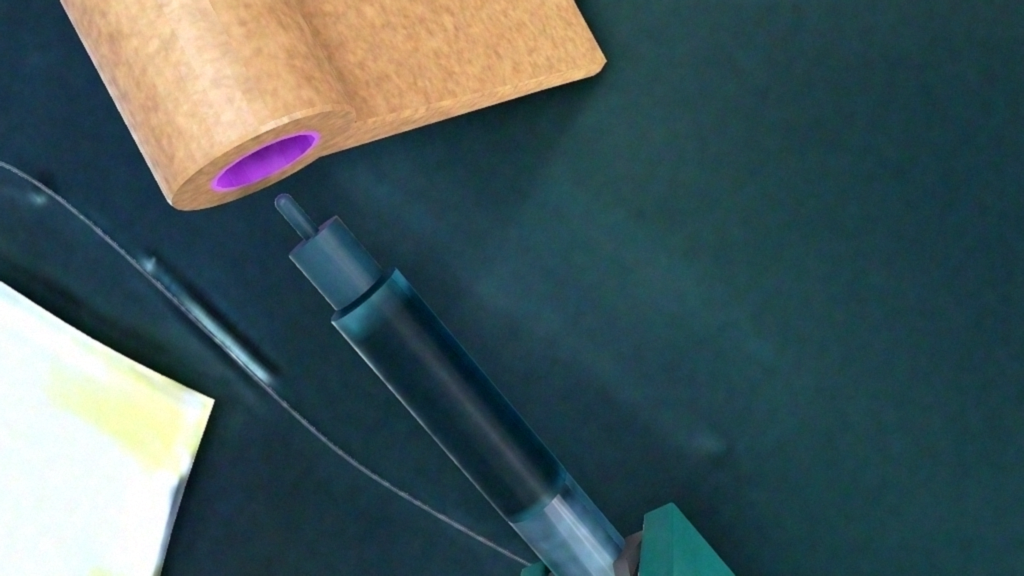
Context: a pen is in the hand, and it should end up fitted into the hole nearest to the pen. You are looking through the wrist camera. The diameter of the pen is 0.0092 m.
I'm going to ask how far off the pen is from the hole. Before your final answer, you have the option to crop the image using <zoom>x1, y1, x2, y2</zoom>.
<zoom>40, 90, 520, 570</zoom>
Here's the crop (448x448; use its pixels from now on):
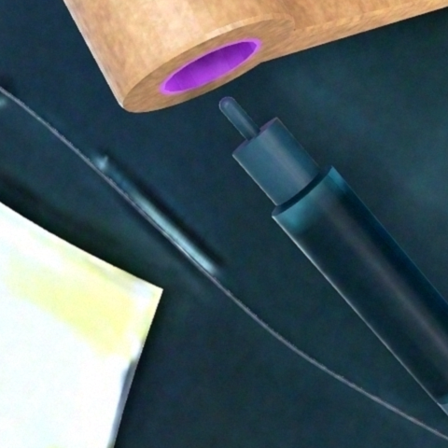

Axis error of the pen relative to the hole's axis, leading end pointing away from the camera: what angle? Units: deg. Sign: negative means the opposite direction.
-14

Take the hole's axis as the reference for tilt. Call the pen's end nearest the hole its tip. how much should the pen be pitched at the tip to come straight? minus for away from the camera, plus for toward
-14°
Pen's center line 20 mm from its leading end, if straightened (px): (305, 253)
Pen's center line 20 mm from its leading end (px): (334, 228)

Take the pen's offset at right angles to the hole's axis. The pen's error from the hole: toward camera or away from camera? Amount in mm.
Toward camera, 2.0 mm.

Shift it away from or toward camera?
Away

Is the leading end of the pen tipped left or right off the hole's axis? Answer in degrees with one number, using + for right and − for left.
-13

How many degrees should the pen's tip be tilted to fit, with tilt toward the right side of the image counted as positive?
13°
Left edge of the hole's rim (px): (164, 89)
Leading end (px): (222, 98)
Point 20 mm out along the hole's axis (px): (292, 218)
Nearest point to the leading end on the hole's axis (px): (228, 99)
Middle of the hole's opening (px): (211, 66)
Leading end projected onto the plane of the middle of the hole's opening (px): (204, 65)

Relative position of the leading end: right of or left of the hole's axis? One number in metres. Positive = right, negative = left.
-0.0006
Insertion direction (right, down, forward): [-0.48, -0.88, 0.02]
